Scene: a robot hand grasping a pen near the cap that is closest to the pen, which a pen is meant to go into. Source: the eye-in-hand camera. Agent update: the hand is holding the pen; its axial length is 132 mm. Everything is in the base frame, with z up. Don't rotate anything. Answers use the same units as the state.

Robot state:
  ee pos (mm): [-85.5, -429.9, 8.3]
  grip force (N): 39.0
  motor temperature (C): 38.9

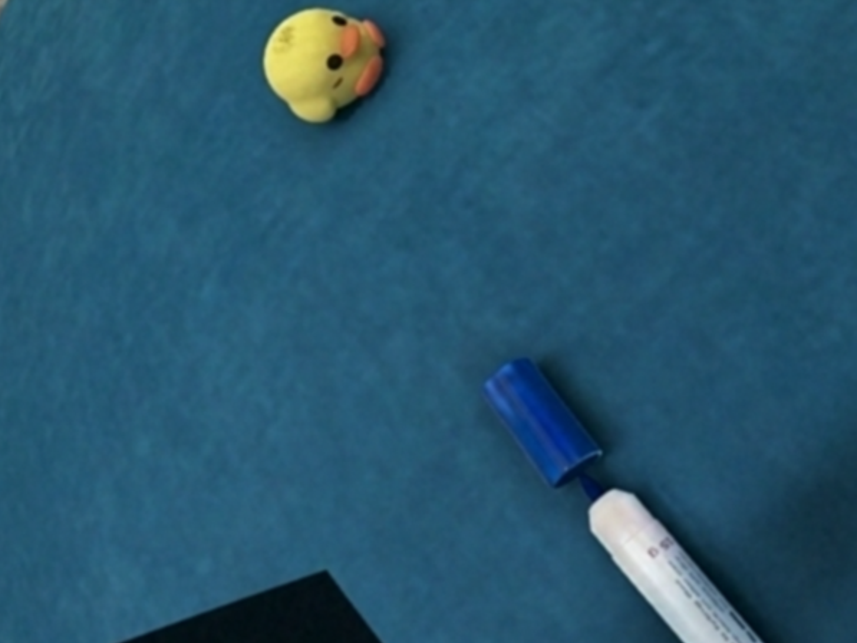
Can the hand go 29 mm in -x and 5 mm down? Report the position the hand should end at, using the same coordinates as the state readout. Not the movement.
[-114.5, -429.9, 3.3]
